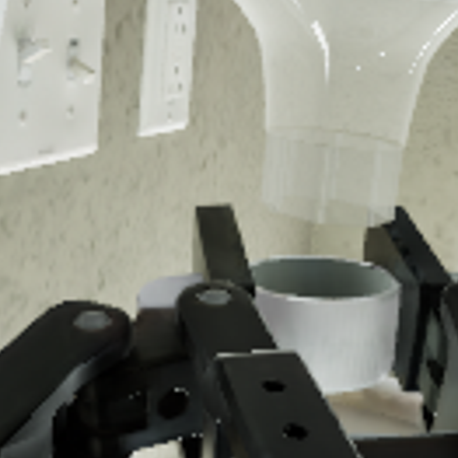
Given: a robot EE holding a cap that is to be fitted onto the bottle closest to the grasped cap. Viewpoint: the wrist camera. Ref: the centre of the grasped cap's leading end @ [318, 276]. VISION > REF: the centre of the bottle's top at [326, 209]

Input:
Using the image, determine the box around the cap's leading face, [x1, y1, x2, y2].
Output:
[235, 254, 400, 302]
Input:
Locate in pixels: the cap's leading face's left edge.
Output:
[235, 271]
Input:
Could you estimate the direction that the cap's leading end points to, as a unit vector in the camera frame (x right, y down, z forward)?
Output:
[-0.01, -0.95, -0.31]
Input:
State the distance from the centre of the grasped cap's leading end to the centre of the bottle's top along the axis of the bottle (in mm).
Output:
11.1 mm
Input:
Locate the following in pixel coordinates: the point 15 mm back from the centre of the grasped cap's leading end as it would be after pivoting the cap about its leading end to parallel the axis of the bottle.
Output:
[307, 352]
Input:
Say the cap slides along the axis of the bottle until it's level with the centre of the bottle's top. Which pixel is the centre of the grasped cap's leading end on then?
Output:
[326, 217]
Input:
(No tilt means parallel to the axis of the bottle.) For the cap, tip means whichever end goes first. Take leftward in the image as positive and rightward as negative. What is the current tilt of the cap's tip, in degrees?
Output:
4°
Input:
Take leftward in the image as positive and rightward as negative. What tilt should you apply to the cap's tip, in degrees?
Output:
-4°
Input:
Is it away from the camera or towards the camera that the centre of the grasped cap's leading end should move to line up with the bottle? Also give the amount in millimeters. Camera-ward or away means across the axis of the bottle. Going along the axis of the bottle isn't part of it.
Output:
Unclear from this view: probably between 4.0 mm away and 18.0 mm away. I'd look again from closer, or from another side.
